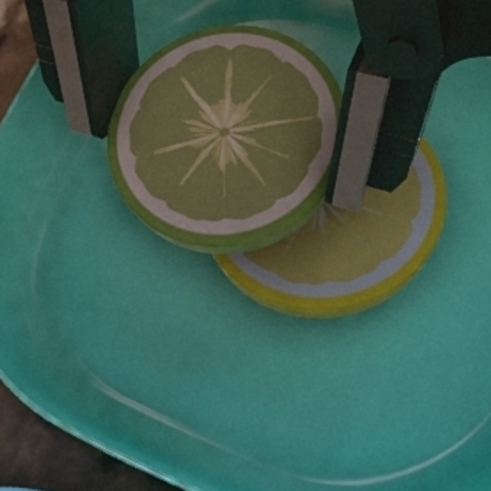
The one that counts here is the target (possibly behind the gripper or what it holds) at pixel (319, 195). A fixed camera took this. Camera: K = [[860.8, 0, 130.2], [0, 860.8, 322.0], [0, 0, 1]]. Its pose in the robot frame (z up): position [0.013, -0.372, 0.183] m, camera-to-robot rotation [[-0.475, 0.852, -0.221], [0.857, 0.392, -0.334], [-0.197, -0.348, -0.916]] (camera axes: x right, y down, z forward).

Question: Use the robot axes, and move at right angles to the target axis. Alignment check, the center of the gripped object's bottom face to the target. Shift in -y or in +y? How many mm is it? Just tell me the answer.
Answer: +y, 21 mm
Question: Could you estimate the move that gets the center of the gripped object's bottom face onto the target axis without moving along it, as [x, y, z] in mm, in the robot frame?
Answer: [0.3, 21.4, 0.0]
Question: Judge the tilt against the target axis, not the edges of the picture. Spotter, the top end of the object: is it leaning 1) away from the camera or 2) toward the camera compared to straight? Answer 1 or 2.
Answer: 2
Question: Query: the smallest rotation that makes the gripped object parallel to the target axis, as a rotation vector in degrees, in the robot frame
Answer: [2, -6, 0]
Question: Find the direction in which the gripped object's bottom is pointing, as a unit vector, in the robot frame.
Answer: [-0.10, -0.03, -0.99]
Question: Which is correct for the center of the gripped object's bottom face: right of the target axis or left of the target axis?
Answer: Left
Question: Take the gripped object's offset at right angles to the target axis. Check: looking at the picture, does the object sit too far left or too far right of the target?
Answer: Too far left
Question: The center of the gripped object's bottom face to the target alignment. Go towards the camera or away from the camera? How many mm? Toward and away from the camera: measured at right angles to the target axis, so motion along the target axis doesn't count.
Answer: Towards, 11 mm
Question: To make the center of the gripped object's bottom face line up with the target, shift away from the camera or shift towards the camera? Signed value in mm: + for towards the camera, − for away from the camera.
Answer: 11
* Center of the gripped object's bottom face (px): (228, 148)
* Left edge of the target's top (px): (198, 209)
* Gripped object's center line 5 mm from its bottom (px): (225, 138)
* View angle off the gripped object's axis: 26.5°
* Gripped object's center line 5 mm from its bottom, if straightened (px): (225, 136)
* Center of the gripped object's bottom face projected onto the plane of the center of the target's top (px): (230, 161)
